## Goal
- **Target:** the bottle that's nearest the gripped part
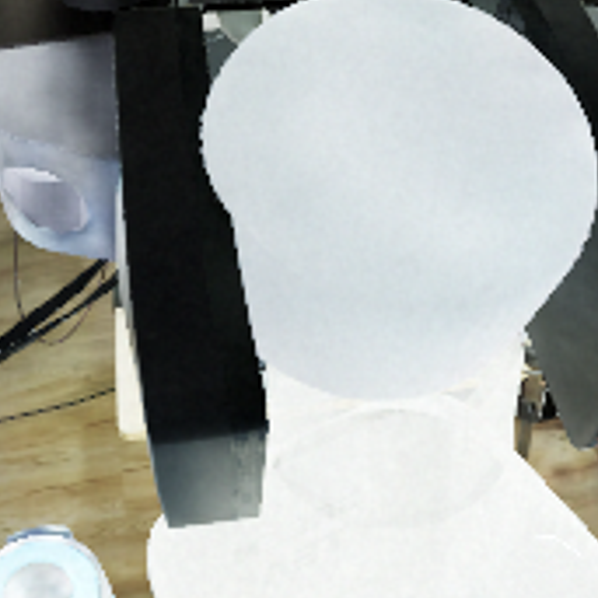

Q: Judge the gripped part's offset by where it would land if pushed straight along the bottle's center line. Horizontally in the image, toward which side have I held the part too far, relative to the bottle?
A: The left.
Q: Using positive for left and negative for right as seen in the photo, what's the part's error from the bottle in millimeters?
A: +1.6 mm
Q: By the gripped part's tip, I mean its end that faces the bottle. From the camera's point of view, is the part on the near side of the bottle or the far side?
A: The far side.
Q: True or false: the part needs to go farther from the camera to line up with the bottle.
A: False
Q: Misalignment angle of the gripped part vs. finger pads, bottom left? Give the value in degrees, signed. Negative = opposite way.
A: 0
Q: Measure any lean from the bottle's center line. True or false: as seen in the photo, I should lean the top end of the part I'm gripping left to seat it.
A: True
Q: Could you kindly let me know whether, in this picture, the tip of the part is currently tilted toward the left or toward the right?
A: The tip is tilted toward the left.
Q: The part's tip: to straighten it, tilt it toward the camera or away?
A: Toward, by 21°.
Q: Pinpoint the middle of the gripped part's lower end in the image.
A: (371, 239)
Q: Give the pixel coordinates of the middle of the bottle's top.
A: (390, 331)
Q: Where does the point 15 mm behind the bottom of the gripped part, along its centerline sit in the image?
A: (406, 141)
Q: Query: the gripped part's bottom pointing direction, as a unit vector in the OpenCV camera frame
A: [-0.22, 0.47, 0.86]
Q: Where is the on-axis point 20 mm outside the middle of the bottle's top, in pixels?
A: (391, 152)
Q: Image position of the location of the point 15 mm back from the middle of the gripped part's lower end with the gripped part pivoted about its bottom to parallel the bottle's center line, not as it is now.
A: (370, 91)
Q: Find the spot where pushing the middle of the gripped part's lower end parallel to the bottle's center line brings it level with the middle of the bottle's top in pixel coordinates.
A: (373, 313)
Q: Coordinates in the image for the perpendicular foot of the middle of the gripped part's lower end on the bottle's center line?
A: (390, 257)
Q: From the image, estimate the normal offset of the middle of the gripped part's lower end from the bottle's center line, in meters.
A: 0.0029 m
